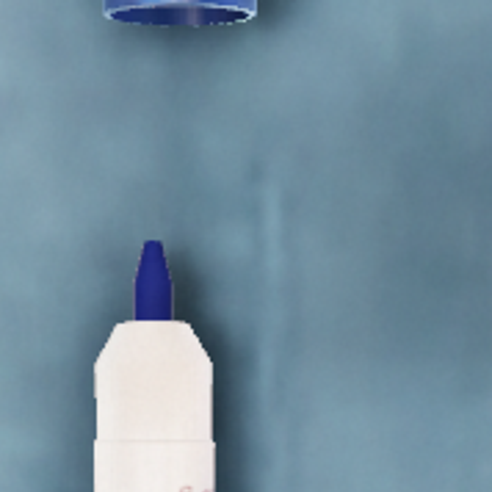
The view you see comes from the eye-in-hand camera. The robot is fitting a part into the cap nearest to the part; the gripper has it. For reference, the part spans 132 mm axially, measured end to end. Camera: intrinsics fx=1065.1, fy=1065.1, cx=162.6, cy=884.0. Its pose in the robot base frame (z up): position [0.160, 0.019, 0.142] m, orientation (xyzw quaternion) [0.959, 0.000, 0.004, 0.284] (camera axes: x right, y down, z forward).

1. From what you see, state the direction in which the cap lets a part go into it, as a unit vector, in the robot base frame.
[0.00, 1.00, 0.00]

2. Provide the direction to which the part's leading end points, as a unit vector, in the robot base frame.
[0.00, 0.98, -0.17]

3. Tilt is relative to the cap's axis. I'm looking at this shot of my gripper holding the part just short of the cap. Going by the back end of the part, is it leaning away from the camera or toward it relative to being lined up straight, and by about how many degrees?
Toward the camera, 10°

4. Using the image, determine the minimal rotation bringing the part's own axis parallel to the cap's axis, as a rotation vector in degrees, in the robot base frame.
[10, 0, 0]

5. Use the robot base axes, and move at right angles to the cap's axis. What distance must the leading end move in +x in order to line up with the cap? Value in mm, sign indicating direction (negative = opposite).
2.7

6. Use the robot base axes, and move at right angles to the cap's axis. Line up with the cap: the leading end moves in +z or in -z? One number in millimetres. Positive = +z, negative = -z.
2.0

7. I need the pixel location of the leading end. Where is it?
(152, 242)

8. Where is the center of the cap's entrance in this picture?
(179, 16)

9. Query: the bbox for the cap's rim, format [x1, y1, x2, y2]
[109, 5, 249, 25]

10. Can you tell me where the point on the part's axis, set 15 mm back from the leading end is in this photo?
(153, 392)

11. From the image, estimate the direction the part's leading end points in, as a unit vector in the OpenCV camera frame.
[0.00, -0.92, -0.39]

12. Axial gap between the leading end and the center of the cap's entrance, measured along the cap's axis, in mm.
19.1 mm

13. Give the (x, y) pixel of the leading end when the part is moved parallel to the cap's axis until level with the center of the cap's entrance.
(152, 18)

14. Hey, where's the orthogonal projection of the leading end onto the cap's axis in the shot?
(177, 243)

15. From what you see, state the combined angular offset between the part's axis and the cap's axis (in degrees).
10
